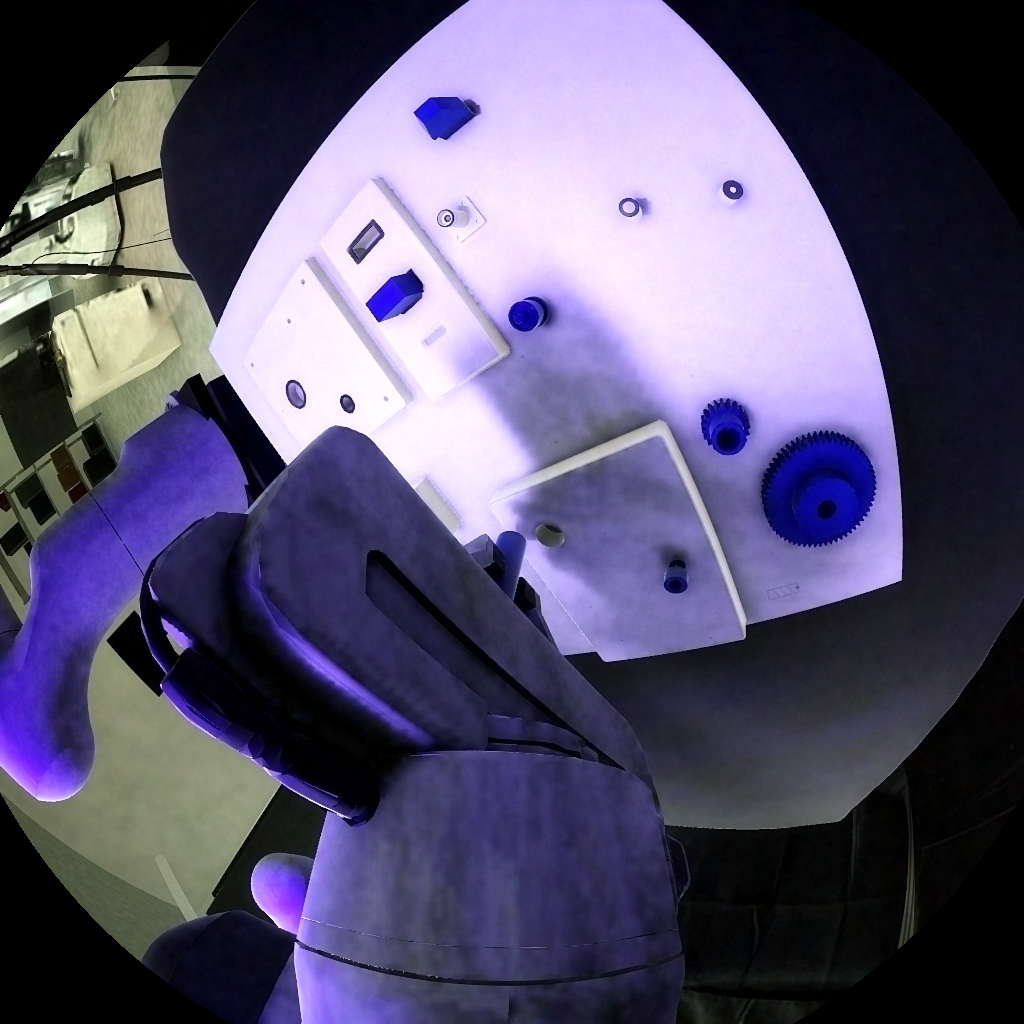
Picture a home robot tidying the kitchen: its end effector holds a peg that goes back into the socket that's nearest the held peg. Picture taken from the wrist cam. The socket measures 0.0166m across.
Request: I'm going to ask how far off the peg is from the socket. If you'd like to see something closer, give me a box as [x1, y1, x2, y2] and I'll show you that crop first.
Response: [440, 450, 590, 600]
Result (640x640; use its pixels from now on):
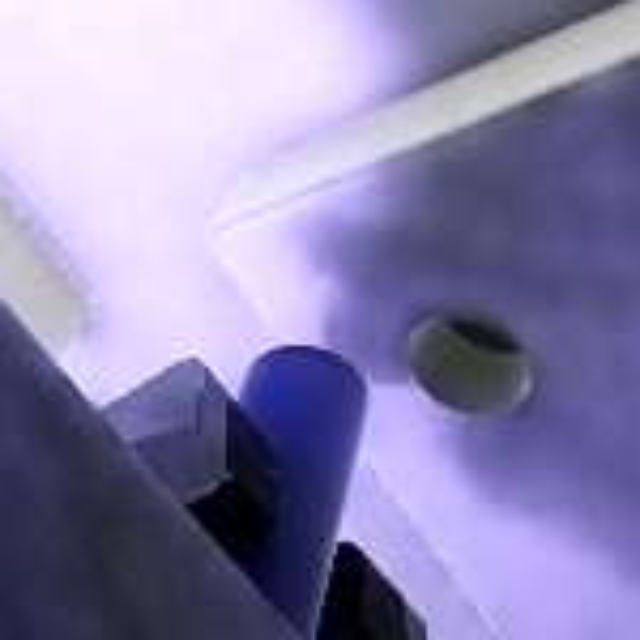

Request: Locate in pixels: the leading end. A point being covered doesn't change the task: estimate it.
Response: (306, 393)

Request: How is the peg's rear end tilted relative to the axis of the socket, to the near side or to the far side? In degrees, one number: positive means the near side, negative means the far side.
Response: +6.0

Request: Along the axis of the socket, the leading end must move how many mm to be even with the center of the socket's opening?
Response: 17 mm

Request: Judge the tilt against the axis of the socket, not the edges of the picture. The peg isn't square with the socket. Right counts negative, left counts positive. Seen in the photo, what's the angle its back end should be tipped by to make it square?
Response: 8.6°

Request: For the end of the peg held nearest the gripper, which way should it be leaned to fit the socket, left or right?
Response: left

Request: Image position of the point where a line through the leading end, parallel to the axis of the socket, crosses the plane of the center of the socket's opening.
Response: (351, 314)

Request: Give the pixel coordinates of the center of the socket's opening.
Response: (468, 366)

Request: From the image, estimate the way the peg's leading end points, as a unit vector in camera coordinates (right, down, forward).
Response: [0.18, -0.56, 0.81]
